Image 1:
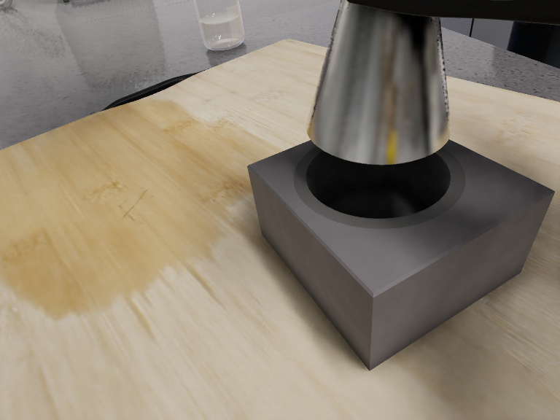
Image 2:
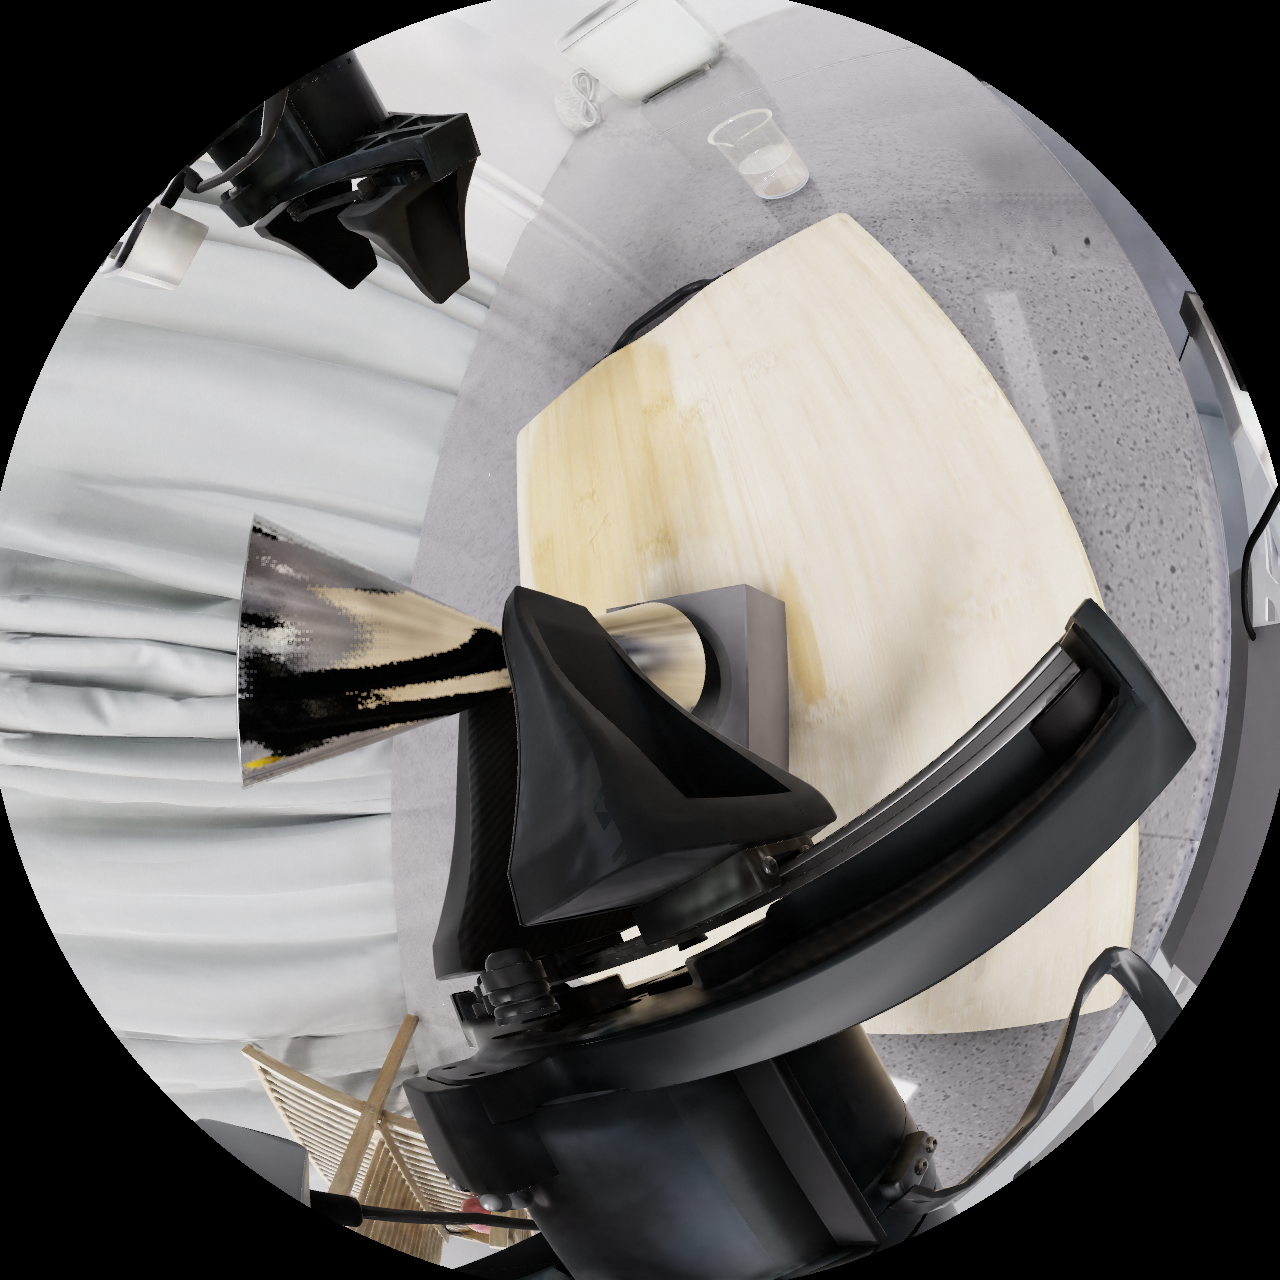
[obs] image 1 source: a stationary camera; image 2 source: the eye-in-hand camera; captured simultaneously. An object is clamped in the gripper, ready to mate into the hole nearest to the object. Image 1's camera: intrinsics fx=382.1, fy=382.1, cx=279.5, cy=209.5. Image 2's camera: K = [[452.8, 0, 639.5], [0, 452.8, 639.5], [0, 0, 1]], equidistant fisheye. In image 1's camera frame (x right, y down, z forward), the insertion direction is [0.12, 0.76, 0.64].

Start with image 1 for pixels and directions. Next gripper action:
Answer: Swing the object's rear end 3° to the left, pivoting on its leading end. Move the object 5.5 mm nearer to the camera. Then slide it straight in.
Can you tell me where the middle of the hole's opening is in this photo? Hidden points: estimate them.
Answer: (375,172)
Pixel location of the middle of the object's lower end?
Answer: (376,124)
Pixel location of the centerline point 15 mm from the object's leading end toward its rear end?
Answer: (380,74)
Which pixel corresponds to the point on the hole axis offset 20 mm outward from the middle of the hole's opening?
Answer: (377,112)
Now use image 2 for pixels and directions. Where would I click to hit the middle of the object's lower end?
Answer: (649,667)
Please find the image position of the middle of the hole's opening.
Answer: (666,683)
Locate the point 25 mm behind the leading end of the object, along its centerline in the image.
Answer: (593,666)
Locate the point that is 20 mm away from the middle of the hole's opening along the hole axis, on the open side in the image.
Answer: (627,681)
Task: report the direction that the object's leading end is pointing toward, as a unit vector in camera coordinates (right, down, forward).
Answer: [0.63, 0.06, 0.77]
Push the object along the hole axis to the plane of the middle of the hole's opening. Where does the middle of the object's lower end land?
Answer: (674,670)
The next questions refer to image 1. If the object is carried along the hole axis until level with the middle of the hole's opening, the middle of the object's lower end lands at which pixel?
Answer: (374,162)
